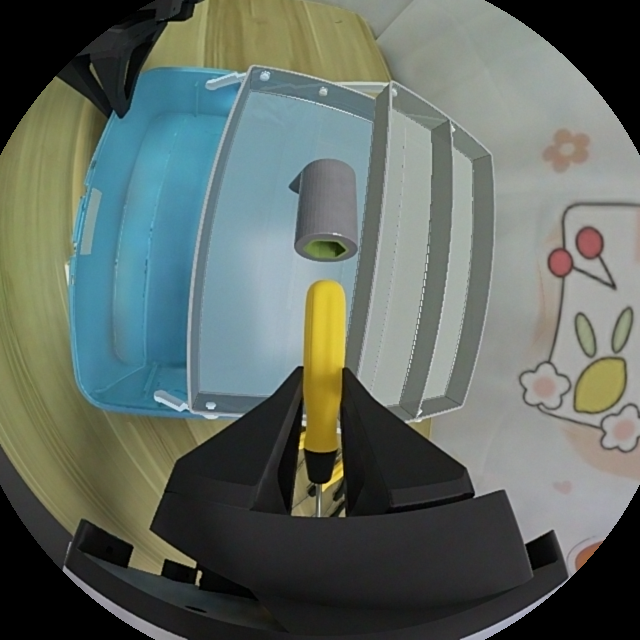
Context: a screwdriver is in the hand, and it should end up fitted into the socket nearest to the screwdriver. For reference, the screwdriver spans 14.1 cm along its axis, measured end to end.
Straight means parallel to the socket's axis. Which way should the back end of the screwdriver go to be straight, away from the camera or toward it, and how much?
Toward the camera, 1.8 degrees.
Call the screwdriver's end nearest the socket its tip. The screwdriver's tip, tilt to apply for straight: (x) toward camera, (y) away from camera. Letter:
y
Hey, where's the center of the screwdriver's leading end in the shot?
[325, 281]
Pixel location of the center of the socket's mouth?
[326, 249]
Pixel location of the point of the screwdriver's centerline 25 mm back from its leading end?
[324, 334]
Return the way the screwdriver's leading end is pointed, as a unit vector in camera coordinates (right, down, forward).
[0.03, -0.99, 0.15]
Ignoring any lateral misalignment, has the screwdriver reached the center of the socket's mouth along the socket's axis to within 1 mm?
No
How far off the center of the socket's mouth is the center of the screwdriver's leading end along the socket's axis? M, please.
0.0177 m
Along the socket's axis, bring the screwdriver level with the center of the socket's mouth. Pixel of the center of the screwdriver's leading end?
[327, 248]
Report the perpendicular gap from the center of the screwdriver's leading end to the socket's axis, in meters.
0.0017 m
